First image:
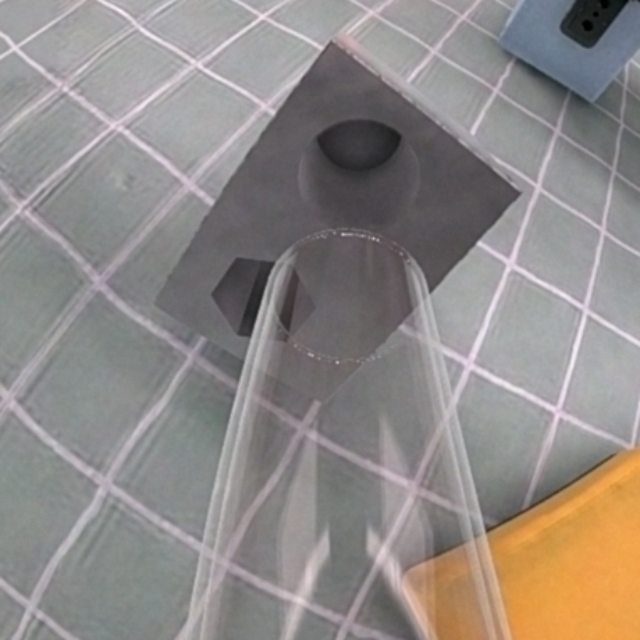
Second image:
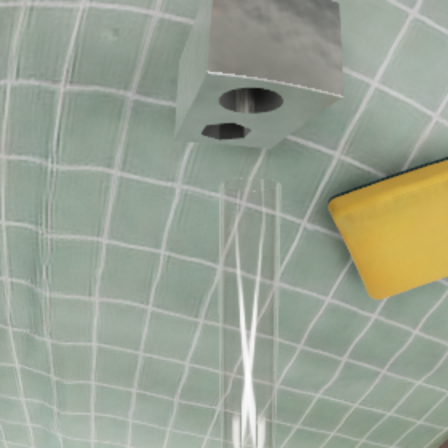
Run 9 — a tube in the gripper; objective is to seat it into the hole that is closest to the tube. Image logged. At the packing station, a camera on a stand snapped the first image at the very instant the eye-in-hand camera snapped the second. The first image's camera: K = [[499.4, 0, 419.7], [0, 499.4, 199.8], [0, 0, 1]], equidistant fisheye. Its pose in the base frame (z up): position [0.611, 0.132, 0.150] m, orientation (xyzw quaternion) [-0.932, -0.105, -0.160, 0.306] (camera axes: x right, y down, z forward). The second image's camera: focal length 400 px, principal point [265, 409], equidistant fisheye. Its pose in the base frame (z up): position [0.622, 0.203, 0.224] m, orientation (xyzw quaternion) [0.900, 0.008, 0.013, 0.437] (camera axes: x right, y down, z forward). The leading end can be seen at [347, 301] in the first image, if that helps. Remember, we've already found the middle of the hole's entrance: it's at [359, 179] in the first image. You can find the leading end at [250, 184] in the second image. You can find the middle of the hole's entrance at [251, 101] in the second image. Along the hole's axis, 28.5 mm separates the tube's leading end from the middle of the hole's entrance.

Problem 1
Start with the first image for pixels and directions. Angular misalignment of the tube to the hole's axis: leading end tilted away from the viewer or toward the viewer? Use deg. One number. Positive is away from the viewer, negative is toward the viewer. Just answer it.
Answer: -0.6
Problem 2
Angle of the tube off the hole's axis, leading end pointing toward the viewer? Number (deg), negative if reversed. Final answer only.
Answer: +0.6
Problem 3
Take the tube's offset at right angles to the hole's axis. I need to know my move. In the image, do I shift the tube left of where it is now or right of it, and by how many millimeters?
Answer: Right of it, 2 mm
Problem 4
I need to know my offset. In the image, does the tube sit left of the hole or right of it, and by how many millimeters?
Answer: Left of it, 2 mm
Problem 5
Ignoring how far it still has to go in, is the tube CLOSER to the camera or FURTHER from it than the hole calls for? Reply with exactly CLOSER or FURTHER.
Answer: FURTHER
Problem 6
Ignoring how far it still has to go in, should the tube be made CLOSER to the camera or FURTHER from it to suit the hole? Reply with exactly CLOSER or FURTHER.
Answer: CLOSER
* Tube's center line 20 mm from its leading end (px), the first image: [344, 422]
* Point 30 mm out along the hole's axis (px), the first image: [360, 264]
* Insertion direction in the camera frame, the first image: [-0.12, -0.36, 0.92]
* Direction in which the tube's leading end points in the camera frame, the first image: [-0.11, -0.37, 0.92]
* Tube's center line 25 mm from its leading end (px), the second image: [249, 257]
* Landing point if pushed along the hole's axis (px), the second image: [251, 108]
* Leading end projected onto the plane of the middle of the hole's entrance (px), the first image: [349, 211]
